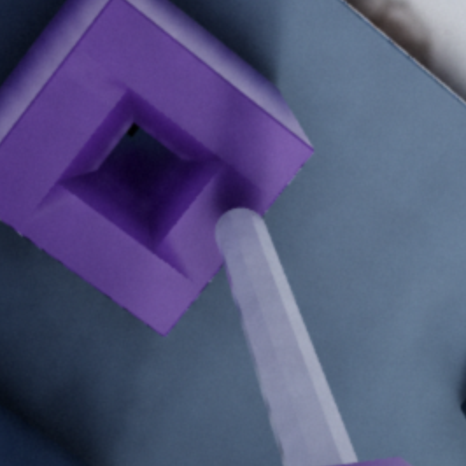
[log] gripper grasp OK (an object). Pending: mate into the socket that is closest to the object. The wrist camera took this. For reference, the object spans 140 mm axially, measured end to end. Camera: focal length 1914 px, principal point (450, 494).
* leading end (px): (238, 227)
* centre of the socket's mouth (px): (141, 171)
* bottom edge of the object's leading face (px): (239, 249)
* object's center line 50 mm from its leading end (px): (294, 390)
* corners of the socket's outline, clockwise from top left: (130, 95), (217, 162), (151, 245), (64, 180)
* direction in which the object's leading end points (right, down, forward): [-0.19, -0.39, 0.90]
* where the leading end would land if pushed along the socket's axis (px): (236, 220)
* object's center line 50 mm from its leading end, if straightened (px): (295, 383)

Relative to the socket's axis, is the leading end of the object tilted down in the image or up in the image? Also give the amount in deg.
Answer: up, 0.7°

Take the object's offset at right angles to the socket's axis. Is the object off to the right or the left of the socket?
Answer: It's off to the right.

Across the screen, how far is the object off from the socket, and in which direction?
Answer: 9.6 mm to the right

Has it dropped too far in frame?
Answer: Yes

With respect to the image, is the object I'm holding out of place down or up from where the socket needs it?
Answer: down
